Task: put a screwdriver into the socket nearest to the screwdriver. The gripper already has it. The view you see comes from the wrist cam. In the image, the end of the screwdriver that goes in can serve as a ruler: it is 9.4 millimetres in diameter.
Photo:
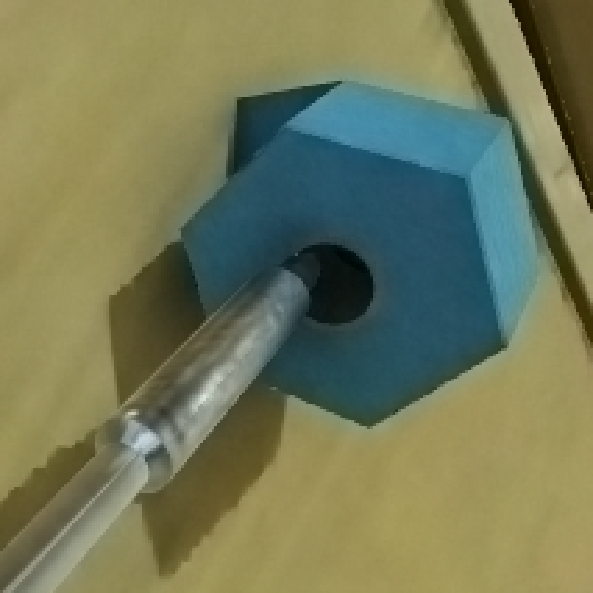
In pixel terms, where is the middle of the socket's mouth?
(328, 284)
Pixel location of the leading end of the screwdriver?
(313, 258)
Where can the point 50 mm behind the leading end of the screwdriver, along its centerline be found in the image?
(171, 413)
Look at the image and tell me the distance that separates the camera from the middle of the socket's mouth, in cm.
15.0 cm
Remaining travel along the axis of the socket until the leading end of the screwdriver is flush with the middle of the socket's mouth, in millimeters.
0.4 mm
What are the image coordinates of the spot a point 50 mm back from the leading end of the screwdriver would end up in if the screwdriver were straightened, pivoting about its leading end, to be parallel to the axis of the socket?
(169, 413)
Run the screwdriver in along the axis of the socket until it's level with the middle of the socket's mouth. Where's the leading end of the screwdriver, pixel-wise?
(314, 257)
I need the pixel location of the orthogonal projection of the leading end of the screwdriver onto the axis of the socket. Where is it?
(327, 285)
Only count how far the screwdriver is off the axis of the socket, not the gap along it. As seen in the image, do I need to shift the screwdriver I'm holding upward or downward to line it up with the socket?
downward
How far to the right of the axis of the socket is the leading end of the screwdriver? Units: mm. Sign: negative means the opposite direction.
-3.0
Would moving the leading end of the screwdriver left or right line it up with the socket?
Right
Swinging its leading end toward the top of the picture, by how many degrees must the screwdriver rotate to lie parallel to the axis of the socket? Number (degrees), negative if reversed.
0
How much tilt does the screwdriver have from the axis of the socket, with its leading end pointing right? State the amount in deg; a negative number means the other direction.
0
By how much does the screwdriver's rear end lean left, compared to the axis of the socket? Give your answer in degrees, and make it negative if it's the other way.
0
